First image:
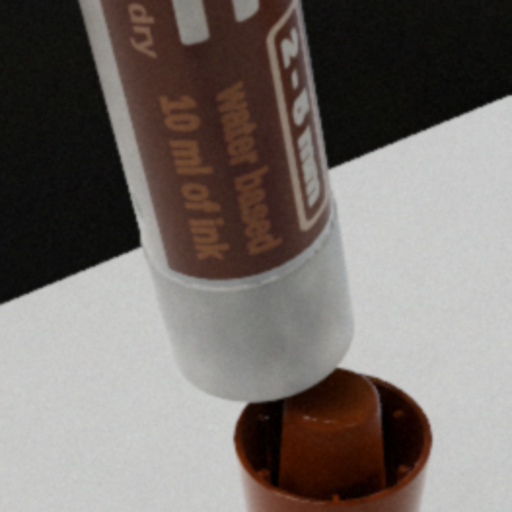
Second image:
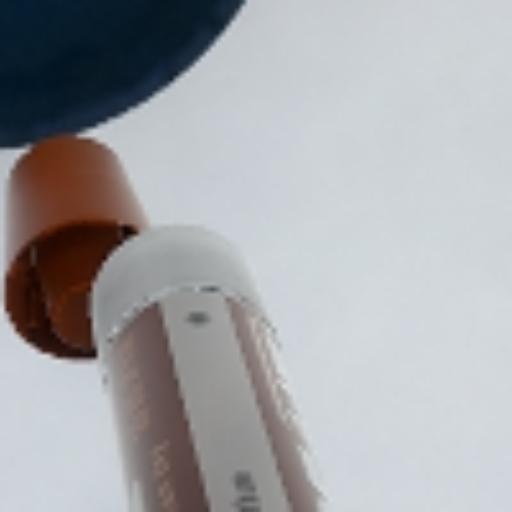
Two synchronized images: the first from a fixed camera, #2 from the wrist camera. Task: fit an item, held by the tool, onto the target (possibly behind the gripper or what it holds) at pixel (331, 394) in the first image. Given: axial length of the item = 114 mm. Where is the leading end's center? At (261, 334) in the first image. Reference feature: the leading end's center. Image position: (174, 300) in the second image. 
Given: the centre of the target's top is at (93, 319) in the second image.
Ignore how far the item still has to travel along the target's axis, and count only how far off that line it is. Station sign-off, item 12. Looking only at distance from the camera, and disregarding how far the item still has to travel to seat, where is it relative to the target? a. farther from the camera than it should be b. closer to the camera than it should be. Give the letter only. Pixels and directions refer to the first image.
a
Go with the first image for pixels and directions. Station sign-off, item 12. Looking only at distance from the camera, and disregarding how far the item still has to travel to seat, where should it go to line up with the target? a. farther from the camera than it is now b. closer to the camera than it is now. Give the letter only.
b
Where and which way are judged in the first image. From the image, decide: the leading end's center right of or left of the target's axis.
Left
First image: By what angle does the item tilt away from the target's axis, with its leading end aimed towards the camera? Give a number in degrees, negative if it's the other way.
-5
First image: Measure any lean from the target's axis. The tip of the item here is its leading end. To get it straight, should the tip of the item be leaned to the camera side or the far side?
Lean it 5° to the camera side.
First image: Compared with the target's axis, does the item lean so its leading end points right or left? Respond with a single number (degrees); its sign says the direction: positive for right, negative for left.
6
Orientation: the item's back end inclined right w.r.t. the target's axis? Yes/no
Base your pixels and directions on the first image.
No
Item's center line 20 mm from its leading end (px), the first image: (229, 188)
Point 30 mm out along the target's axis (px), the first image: (330, 143)
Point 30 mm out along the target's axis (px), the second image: (127, 486)
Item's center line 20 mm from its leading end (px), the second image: (195, 385)
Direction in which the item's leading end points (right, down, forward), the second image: [0.01, -0.48, 0.88]
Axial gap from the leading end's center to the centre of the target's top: 2 mm
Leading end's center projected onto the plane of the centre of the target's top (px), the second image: (170, 288)
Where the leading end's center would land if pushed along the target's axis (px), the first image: (261, 352)
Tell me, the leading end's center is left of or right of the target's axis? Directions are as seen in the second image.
Right
